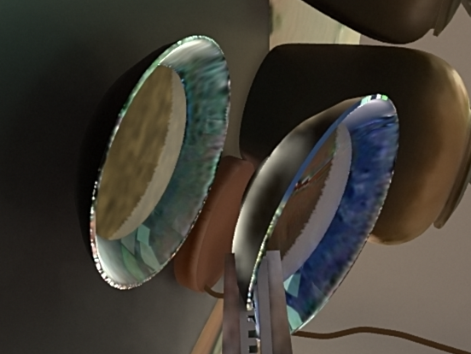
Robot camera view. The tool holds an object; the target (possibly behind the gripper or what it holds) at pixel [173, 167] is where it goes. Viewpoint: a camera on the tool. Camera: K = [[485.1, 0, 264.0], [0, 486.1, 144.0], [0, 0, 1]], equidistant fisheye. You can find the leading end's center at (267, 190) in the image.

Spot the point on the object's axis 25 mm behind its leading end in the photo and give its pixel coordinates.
(330, 223)
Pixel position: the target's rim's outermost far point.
(211, 179)
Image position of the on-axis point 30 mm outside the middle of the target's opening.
(259, 198)
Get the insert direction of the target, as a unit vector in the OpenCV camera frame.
[-0.92, -0.30, 0.24]
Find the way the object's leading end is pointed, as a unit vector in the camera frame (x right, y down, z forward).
[-0.78, -0.36, 0.50]
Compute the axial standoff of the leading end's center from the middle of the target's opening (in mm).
28 mm
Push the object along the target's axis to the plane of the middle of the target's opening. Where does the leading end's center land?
(192, 163)
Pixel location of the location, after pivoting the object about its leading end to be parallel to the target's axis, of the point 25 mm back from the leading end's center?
(338, 215)
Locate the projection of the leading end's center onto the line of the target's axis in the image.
(254, 196)
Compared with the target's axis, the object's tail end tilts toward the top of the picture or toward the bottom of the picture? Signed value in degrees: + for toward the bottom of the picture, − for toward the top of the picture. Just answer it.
7
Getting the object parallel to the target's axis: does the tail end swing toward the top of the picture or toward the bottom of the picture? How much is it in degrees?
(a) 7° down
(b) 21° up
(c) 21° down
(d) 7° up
d
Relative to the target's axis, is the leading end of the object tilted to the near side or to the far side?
Far side
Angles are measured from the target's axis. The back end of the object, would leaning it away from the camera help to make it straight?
Yes
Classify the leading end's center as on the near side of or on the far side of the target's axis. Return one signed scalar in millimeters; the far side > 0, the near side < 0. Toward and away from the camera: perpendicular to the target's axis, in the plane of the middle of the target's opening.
15
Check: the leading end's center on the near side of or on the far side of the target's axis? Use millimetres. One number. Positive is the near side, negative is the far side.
-15
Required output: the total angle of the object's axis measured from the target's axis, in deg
17°
